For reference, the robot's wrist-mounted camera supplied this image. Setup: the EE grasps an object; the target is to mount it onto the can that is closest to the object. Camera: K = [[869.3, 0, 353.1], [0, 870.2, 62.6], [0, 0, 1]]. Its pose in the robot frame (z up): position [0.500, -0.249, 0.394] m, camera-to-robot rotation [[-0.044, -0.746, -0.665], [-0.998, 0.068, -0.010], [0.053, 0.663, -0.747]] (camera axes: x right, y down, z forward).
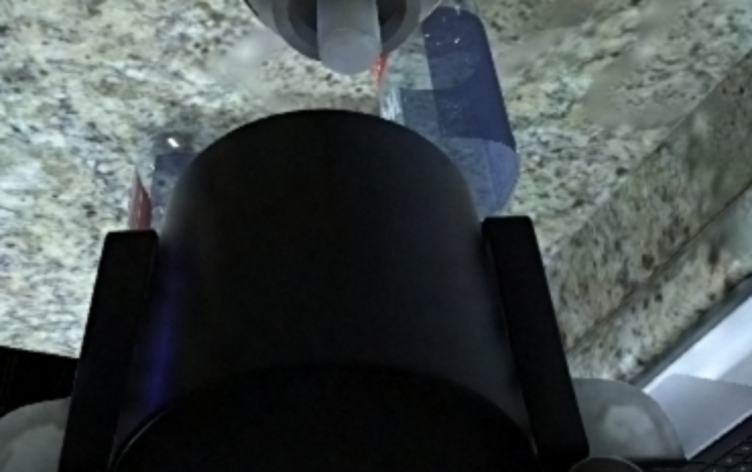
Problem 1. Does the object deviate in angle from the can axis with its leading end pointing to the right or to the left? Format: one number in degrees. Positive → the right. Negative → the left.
0
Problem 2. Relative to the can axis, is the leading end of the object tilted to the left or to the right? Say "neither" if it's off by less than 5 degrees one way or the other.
neither
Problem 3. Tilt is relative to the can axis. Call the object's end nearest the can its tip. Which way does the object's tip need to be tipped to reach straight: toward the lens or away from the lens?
Toward the lens, by 11°.
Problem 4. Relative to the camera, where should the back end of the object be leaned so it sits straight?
Away from the camera
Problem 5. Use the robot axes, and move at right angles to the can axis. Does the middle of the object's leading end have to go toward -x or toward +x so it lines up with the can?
+x
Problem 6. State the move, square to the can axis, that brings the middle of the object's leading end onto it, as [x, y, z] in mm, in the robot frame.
[7.8, -6.9, 0.0]
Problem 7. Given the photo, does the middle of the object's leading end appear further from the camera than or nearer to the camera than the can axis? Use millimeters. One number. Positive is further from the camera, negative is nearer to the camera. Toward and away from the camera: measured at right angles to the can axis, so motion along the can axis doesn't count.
7.9
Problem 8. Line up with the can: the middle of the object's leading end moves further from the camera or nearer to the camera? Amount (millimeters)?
7.9 mm nearer
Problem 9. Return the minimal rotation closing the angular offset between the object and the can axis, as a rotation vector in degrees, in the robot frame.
[0, -11, 0]
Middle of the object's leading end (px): [321, 239]
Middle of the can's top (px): [350, 55]
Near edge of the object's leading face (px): [313, 107]
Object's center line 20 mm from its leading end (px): [323, 333]
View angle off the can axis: 41 degrees
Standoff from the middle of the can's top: 36.2 mm
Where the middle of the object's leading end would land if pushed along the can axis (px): [317, 87]
